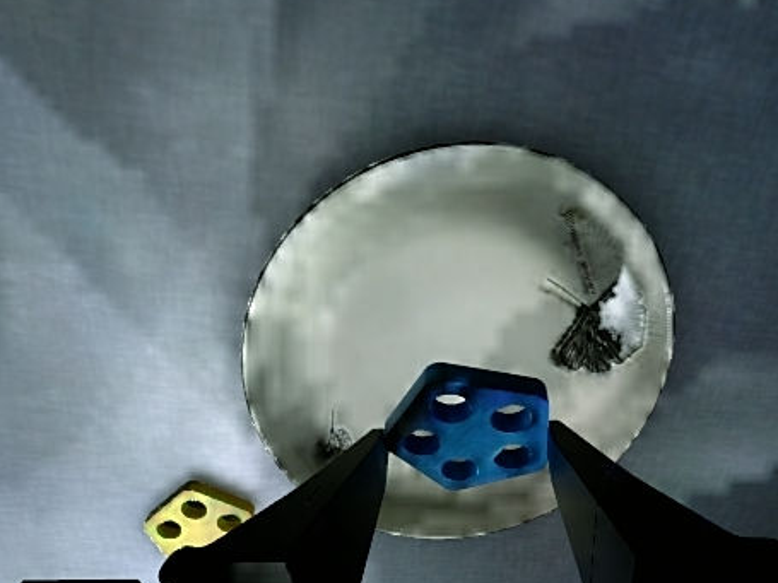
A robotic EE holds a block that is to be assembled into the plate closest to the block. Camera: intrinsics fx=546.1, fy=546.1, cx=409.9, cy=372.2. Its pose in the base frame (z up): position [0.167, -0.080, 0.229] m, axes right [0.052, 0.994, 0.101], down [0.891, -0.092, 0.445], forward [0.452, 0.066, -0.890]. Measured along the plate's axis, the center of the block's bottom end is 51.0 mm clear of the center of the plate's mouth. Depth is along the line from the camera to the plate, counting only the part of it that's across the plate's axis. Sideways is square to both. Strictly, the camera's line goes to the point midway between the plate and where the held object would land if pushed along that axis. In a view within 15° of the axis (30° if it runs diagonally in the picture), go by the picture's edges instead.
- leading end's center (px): (469, 421)
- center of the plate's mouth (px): (463, 376)
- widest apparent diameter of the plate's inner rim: 428 px
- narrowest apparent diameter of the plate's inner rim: 376 px
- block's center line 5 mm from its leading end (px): (469, 433)
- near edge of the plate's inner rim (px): (382, 169)
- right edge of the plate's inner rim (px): (666, 296)
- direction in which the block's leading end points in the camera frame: [0.06, -0.69, 0.72]
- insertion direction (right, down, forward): [-0.10, -0.45, 0.89]
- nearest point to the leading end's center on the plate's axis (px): (492, 446)
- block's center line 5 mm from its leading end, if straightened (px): (472, 429)
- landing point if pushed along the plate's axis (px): (444, 354)

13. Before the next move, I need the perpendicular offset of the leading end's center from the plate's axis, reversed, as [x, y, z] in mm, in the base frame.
[10.6, 7.7, 0.0]

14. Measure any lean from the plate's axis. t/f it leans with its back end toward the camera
false

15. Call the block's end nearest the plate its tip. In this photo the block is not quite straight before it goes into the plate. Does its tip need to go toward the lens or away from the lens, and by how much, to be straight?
Away from the lens, 13°

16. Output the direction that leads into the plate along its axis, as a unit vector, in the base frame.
[0.00, 0.00, -1.00]

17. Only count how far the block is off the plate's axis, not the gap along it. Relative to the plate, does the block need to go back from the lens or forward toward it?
Back from the lens, 12 mm.

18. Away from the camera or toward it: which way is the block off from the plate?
toward

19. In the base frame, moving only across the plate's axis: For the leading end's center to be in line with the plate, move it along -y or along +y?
+y

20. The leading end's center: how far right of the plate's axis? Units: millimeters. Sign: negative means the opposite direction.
-4

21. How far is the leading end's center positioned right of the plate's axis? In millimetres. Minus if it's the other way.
-4

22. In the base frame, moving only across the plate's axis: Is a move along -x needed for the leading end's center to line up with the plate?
no

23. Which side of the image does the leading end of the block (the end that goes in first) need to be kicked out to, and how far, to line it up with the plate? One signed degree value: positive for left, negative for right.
14°

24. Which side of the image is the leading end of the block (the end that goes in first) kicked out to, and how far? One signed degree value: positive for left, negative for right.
-14°
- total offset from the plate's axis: 13 mm
